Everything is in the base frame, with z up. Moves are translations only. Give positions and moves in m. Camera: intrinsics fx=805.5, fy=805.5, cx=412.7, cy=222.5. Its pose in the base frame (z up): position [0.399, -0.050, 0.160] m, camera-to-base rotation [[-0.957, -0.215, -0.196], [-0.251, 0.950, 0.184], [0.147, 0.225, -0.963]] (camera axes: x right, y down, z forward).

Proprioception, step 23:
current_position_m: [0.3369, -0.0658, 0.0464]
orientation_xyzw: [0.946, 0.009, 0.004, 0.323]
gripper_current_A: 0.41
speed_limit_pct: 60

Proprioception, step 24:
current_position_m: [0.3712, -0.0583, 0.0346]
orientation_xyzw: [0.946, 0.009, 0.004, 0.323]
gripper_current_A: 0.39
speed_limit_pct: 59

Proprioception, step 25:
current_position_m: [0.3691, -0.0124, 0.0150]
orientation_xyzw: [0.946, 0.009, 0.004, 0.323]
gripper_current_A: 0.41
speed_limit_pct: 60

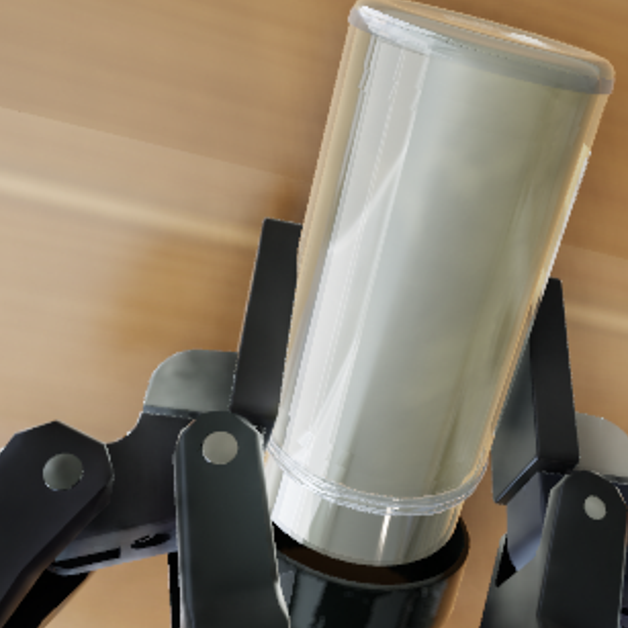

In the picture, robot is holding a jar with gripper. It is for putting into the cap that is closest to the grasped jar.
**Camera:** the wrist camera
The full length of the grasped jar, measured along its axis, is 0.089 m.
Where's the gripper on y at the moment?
-0.0124 m
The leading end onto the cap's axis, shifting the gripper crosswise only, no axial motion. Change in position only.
[-0.0008, 0.0000, 0.0005]
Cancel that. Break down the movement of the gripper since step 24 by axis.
[-0.0021, 0.0459, -0.0196]
